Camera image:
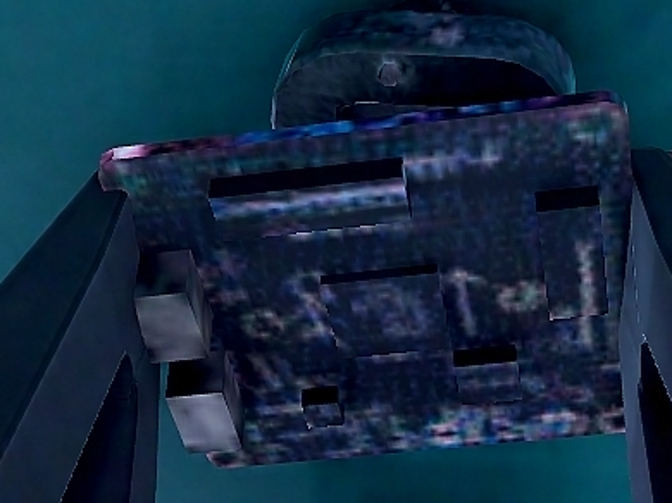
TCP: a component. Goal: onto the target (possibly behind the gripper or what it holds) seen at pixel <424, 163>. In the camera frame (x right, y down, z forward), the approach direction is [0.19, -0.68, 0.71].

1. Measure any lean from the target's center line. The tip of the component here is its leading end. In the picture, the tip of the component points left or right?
left
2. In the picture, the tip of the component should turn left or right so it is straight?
right
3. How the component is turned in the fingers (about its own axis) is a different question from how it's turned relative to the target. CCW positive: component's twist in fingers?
+6°
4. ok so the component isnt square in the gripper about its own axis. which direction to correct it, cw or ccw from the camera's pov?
cw
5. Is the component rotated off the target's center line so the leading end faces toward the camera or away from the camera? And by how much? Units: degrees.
Toward, 1°
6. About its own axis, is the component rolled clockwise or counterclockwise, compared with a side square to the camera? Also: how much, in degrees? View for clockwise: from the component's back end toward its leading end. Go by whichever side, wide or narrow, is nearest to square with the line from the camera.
Counterclockwise, 8°
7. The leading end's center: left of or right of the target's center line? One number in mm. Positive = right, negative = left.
-0.1
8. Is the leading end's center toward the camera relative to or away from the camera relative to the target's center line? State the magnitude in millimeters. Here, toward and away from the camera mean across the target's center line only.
Away, 0.2 mm
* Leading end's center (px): (393, 289)
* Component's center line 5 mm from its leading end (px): (393, 337)
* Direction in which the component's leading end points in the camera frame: [0.01, -0.72, 0.69]
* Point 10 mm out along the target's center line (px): (405, 243)
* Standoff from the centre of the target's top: 15.2 mm
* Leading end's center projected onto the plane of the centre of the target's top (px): (423, 164)
